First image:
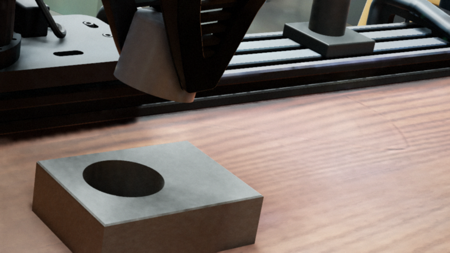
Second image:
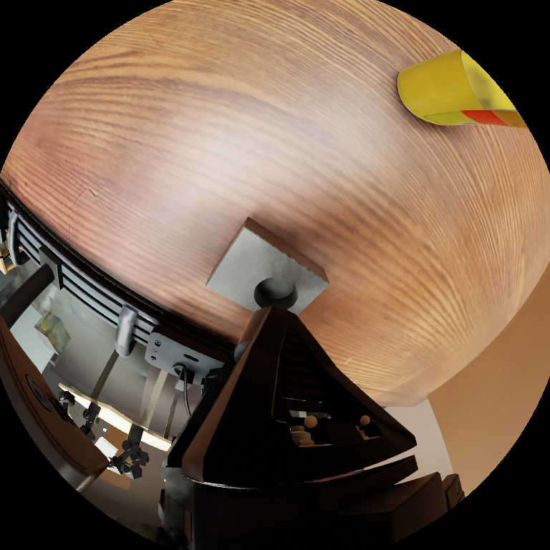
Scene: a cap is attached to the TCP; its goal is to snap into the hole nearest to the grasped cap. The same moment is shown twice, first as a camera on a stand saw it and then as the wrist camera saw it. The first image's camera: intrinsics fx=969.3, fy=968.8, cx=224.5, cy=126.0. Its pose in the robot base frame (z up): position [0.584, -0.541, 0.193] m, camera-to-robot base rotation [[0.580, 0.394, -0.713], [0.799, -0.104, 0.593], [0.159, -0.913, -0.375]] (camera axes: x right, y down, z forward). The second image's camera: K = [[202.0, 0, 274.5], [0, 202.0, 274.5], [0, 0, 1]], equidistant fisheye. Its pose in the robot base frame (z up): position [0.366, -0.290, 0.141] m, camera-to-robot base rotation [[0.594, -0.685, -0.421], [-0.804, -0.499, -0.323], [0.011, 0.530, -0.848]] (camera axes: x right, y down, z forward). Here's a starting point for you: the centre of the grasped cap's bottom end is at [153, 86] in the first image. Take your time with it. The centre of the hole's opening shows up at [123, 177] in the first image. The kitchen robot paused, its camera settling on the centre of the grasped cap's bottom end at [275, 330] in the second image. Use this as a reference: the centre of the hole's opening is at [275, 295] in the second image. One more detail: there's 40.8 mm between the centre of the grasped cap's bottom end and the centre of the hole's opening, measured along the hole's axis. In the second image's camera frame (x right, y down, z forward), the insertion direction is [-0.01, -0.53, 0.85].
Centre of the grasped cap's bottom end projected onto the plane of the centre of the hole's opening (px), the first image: [140, 181]
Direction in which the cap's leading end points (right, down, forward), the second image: [0.20, -0.41, 0.89]
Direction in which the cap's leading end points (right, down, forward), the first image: [-0.33, 0.92, 0.20]
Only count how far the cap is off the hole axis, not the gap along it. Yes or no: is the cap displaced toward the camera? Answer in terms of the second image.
Yes
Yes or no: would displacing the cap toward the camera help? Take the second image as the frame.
No
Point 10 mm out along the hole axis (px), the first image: [126, 155]
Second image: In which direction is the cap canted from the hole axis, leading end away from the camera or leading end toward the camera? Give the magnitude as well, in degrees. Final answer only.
Away, 8°
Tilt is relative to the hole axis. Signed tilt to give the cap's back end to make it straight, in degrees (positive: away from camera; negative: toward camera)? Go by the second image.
+8°
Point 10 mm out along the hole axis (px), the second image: [276, 304]
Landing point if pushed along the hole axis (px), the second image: [275, 288]
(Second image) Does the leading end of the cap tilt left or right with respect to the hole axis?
Right
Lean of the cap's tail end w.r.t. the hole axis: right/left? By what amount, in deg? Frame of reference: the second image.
Left, 12°
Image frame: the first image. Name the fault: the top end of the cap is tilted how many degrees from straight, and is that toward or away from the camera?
9 degrees away from the camera
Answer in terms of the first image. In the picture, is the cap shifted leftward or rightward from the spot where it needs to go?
It's shifted rightward.
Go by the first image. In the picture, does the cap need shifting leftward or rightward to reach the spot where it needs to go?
It needs shifting leftward.
